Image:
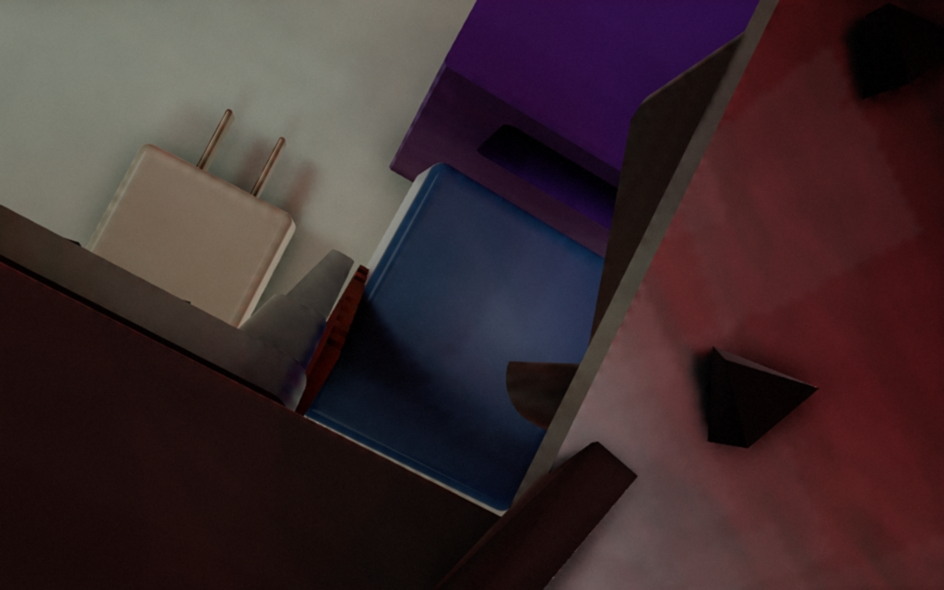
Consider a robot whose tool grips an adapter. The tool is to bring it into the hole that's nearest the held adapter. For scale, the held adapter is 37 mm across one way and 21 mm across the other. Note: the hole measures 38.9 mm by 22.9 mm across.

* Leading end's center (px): [527, 215]
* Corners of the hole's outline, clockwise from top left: [474, 151], [506, 121], [724, 252], [657, 257]
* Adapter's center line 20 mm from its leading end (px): [469, 321]
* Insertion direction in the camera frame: [0.46, -0.88, 0.08]
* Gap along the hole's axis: 0.70 cm
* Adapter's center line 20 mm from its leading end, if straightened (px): [472, 322]
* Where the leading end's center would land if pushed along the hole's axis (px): [546, 179]

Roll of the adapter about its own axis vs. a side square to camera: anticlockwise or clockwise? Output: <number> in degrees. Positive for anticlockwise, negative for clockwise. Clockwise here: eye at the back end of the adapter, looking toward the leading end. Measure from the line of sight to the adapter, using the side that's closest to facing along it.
-13

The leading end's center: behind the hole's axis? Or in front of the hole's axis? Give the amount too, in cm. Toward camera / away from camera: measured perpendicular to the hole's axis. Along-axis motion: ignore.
0.18 cm behind

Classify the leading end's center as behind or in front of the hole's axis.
Behind

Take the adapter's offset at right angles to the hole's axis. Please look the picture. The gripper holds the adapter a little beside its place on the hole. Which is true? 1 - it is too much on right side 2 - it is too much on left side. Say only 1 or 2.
2

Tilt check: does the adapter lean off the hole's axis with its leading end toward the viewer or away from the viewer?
Toward

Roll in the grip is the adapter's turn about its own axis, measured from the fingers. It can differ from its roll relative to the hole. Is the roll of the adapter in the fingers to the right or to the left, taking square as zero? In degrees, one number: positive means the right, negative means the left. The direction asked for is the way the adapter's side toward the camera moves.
+2

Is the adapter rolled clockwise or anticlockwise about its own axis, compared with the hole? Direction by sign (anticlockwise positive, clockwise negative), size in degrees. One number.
-2
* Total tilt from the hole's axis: 3°
